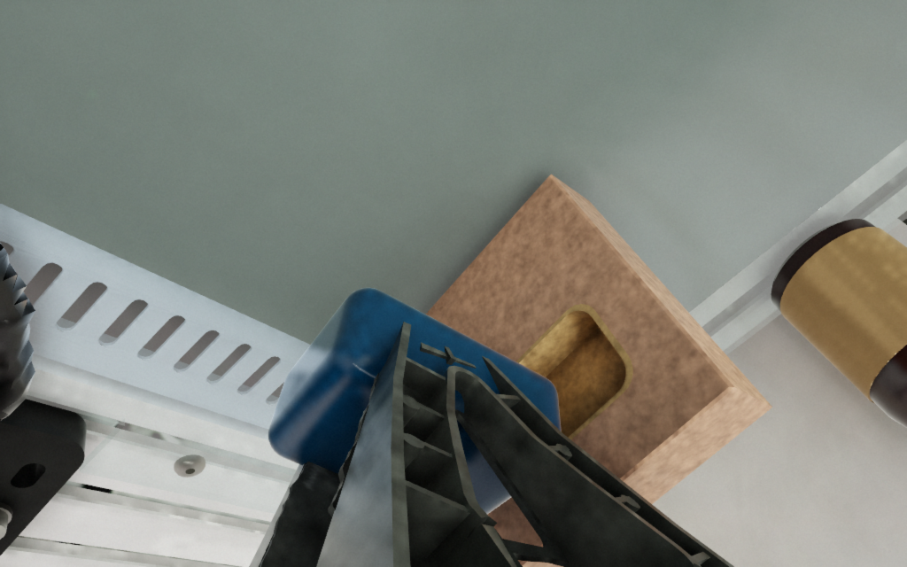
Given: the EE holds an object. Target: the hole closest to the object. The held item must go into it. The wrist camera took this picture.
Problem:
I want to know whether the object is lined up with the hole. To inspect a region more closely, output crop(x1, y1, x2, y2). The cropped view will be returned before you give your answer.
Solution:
crop(220, 17, 770, 567)
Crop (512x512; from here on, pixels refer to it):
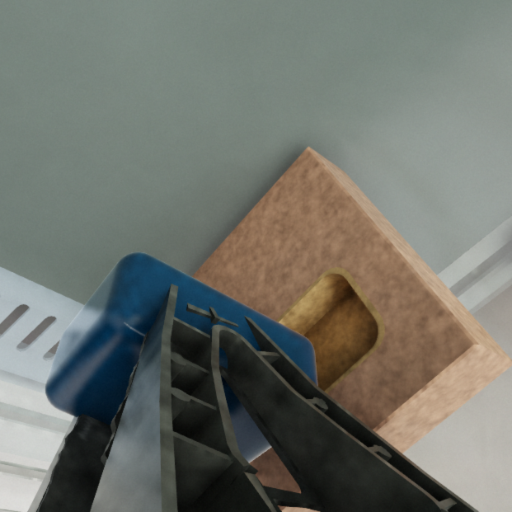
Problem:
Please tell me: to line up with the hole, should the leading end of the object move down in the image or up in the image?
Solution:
Up
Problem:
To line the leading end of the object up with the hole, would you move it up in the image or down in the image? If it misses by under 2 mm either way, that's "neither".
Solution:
Up
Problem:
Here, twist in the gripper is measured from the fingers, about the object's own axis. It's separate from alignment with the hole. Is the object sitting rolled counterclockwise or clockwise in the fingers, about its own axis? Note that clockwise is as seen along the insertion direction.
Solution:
Clockwise
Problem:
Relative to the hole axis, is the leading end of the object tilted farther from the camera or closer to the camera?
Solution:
Closer
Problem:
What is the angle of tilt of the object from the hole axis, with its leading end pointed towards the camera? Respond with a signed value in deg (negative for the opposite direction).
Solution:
19
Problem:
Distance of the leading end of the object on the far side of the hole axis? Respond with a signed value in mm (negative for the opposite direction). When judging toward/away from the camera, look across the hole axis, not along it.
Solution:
-6.7
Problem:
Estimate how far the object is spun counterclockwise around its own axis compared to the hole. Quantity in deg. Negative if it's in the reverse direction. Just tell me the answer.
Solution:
-12
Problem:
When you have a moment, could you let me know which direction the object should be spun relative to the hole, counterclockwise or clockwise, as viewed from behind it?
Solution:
Counterclockwise
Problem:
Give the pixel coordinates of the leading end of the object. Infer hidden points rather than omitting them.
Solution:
(275, 412)
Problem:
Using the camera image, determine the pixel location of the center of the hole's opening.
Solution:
(306, 348)
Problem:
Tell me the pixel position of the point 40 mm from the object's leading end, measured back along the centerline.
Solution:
(123, 342)
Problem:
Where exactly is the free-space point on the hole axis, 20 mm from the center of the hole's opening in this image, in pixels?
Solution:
(255, 330)
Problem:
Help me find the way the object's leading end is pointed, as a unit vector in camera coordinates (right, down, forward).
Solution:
[0.83, 0.46, 0.32]
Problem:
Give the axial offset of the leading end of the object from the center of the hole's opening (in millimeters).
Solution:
13.2 mm
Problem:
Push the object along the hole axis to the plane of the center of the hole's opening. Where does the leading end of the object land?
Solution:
(309, 420)
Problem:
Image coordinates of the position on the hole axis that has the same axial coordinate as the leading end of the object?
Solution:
(273, 337)
